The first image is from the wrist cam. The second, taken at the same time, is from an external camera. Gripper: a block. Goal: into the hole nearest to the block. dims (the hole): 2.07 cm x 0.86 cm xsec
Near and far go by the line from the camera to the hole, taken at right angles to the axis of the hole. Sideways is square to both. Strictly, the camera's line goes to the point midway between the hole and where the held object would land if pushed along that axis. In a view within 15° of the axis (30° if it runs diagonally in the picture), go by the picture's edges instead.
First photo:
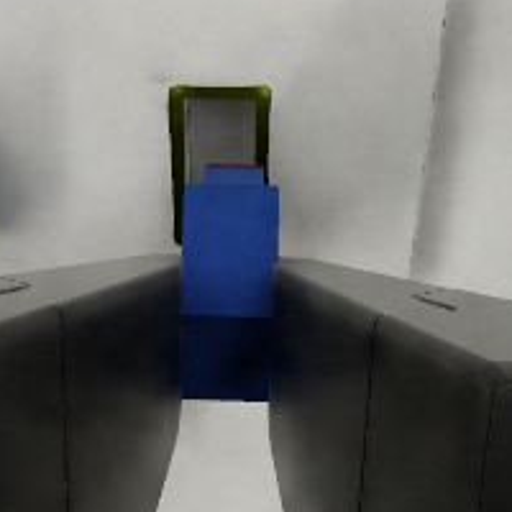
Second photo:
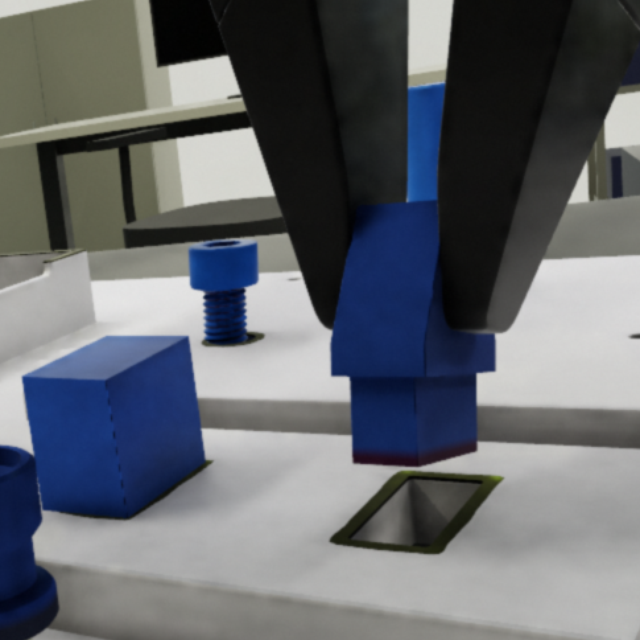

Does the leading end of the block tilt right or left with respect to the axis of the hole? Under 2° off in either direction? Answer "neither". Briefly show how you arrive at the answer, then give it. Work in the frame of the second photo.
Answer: Leading end at (416, 457)
20 mm back along its center line: (415, 267)
If it were straight, that would be at (401, 270)
The difference has a component of 14.6 px right
At about 10.46 px/mm, that's 14.6 / 10.46 = 1.4 mm
Its rear end leans asin(1.4 / 20) = 4° that way, so its leading end points left
Answer: left

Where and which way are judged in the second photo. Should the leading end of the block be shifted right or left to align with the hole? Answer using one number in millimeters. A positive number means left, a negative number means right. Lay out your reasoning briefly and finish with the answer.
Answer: Leading end at (416, 457), hole at (417, 508)
Gap along the axis ≈ 7.4 mm
Pushed straight in, it lands at (421, 523)
Its miss has a component of 2.9 px right
Scale that way ≈ 9.95 px/mm
Offset = 2.9 / 9.95 = 0.3 mm
Answer: 0.3

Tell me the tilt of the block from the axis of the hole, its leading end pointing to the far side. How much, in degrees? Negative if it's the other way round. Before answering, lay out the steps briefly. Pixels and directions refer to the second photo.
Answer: If it were straight, the block would be seen about 72° from end-on
It's seen about 84° from end-on
Its rear end leans 84 - 72 = 12° to the far side, so its leading end points to the near side
Answer: -12

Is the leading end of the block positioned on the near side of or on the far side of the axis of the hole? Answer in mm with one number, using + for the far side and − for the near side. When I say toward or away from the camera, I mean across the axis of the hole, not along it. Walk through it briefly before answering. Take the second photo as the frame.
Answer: The second photo: leading end at (416, 457), hole at (417, 508)
The first photo: leading end at (231, 237), hole at (219, 171)
Let g be the gap along the axis, d the offset away from the second photo's camera, and s the offset to the right in the second photo
s ≈ 0.3 mm
In the second photo it looks 5.3 mm out along the axis: 0.93 g + 0.36 d = 5.3
In the first photo it looks 7.6 mm out along the axis: 0.59 g - 0.75 d - 0.3 s = 7.6
Solving: g = 7.4 mm, d = -4.4 mm
Answer: -4.4
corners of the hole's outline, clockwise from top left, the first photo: (182, 97), (256, 99), (253, 239), (185, 237)
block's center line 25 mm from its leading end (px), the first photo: (225, 351)
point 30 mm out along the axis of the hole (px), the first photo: (208, 348)
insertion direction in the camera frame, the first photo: [0.01, -0.62, 0.79]
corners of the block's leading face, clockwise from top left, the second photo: (350, 464), (415, 448), (477, 451), (417, 469)
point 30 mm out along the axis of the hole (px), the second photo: (395, 239)
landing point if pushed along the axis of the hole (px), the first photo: (233, 199)
